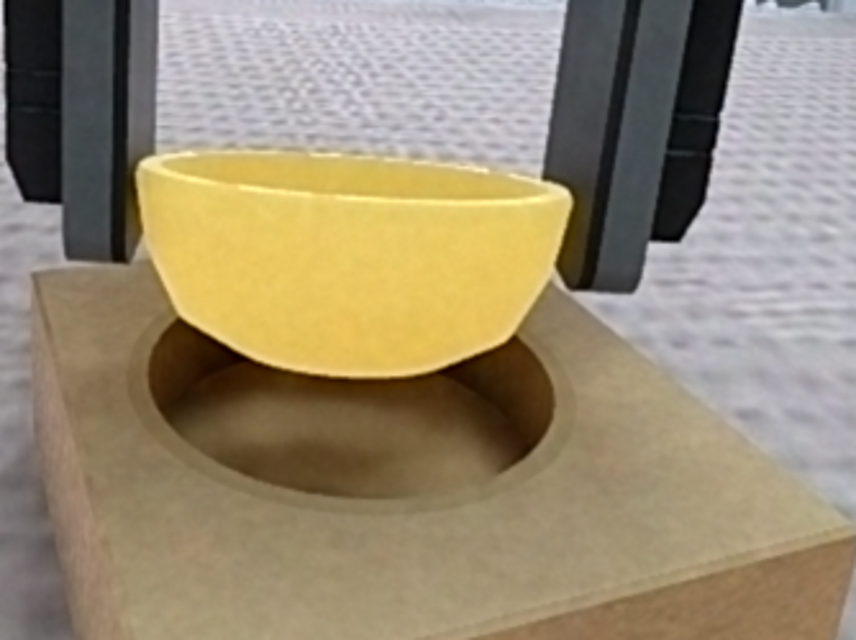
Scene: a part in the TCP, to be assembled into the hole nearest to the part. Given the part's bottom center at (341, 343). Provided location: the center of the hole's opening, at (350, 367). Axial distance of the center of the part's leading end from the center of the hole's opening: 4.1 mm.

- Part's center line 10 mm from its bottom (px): (347, 257)
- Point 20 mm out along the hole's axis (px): (363, 211)
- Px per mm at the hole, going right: 8.4
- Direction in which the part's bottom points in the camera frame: [-0.07, 1.00, 0.04]
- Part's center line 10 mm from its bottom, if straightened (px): (347, 264)
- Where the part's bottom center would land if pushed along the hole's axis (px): (338, 374)
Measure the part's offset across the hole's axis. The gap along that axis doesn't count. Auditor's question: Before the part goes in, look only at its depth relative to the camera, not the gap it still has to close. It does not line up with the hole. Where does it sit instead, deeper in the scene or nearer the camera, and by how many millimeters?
Nearer the camera, 1.8 mm
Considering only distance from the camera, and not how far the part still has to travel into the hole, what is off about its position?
It is too close to the camera
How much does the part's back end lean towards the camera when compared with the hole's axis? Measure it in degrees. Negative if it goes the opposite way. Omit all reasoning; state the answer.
-15
